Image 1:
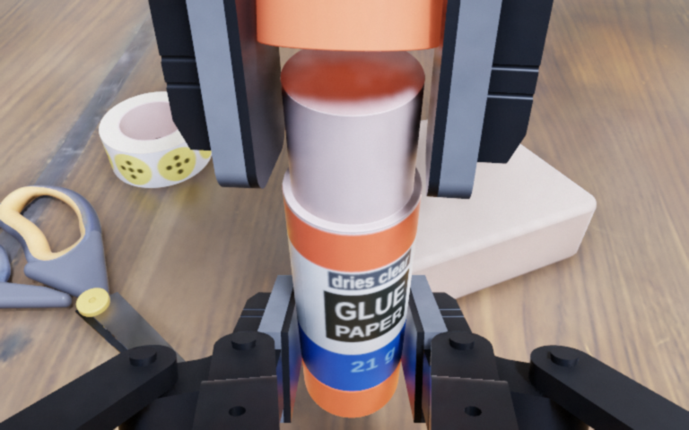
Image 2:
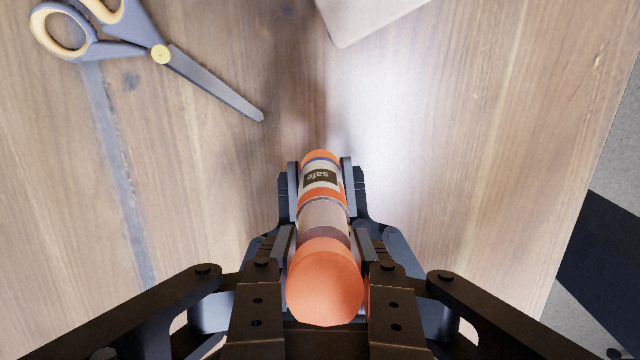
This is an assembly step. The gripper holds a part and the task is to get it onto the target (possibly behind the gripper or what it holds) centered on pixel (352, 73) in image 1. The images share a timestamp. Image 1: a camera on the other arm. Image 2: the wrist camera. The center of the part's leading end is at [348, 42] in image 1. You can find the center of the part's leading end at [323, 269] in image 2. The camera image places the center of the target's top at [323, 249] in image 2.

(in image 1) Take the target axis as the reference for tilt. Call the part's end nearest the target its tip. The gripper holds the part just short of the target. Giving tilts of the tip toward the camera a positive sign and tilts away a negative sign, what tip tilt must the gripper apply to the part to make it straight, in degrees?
-24°

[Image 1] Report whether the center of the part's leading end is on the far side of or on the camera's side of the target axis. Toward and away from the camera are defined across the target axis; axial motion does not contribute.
Camera's side

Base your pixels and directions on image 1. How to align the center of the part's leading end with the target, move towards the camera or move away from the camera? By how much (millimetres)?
Away, 4 mm
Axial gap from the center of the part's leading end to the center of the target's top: 8 mm
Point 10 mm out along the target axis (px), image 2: [324, 263]
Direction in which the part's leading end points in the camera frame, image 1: [-0.02, 0.93, 0.37]
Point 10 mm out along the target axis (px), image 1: [352, 15]
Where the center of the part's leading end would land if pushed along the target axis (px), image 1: [348, 87]
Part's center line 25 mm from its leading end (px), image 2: [324, 288]

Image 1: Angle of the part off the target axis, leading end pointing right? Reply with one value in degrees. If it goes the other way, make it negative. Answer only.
-1
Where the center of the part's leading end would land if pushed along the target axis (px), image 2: [322, 257]
